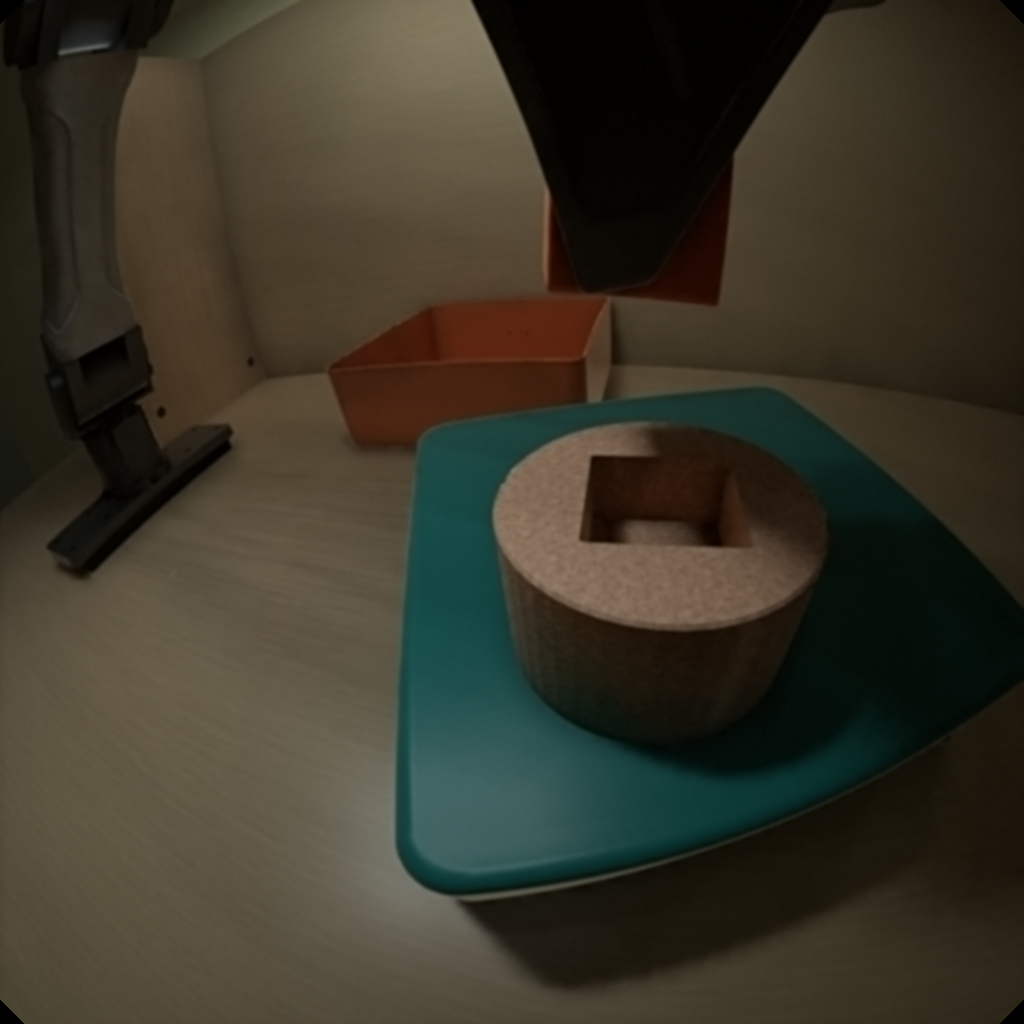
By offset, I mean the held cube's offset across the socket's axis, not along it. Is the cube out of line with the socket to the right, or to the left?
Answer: left
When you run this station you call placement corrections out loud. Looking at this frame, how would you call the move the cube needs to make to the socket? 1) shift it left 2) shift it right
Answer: 2
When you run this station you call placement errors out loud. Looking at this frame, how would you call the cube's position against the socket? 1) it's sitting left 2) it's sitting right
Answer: 1
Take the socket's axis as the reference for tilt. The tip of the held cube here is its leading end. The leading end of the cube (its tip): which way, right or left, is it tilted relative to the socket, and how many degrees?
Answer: Left, 6°
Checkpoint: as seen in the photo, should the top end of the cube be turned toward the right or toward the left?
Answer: left
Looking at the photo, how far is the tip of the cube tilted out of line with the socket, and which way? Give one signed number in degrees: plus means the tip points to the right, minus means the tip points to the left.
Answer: -6°
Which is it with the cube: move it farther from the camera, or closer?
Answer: Move it closer to the camera, 18.0 mm.
